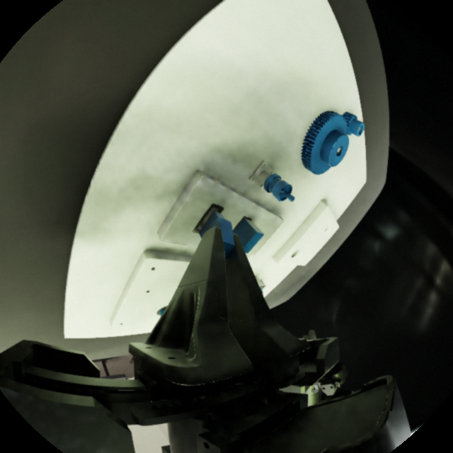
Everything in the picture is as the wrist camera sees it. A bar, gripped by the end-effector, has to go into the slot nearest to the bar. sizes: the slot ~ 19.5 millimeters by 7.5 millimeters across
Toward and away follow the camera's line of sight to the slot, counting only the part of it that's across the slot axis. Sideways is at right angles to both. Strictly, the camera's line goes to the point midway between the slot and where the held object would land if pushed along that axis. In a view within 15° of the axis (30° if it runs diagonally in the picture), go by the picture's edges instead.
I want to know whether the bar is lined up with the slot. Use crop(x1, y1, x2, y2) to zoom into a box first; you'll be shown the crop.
crop(160, 190, 260, 290)
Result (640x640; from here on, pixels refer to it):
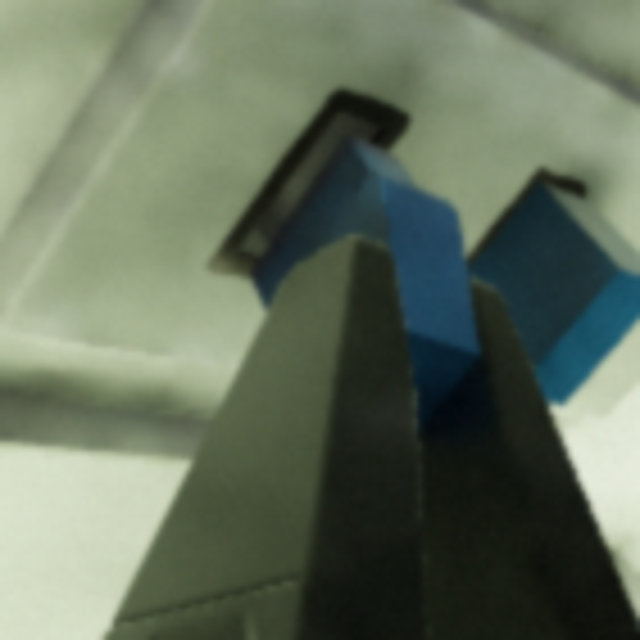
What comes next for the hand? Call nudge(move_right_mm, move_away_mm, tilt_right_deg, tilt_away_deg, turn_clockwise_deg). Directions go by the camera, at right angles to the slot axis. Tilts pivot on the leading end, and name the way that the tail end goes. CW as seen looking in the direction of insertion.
nudge(0.5, 0.4, 6, 12, 2)
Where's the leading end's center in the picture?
(321, 215)
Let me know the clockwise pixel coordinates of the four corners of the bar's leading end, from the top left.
(345, 133), (397, 155), (299, 291), (248, 273)
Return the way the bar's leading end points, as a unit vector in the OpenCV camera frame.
[-0.36, -0.57, 0.74]
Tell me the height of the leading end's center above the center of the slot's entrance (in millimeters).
4
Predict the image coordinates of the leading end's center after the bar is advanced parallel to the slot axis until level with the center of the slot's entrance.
(304, 192)
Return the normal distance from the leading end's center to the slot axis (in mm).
1
